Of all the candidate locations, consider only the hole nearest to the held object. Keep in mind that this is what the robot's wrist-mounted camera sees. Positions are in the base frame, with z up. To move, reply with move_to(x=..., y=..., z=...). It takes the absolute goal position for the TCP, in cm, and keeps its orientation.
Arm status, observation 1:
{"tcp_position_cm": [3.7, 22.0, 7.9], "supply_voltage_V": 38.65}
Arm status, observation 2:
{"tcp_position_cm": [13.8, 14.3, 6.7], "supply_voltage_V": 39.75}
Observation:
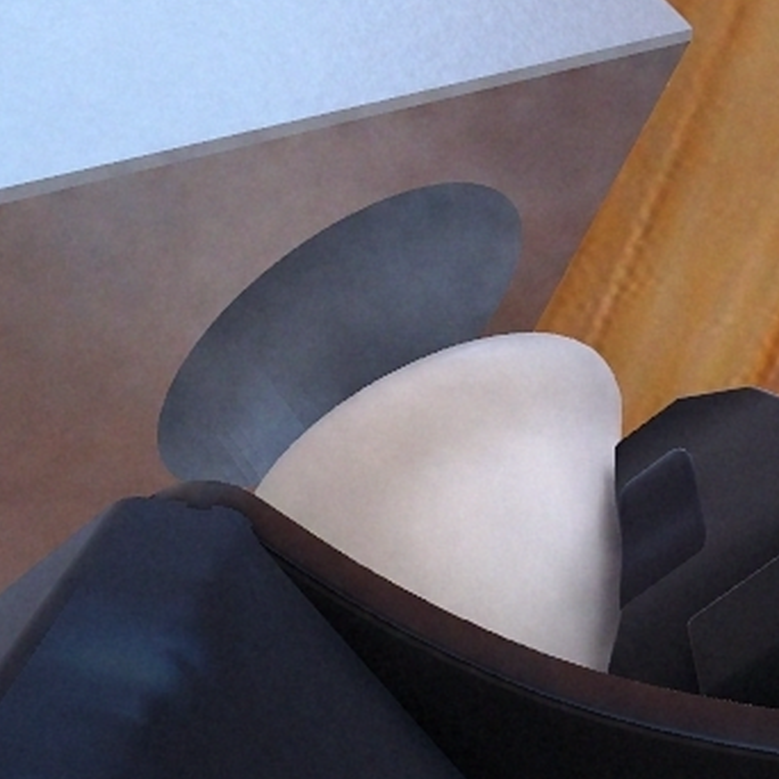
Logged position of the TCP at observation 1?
[3.7, 22.0, 7.9]
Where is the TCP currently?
[13.8, 14.3, 6.7]
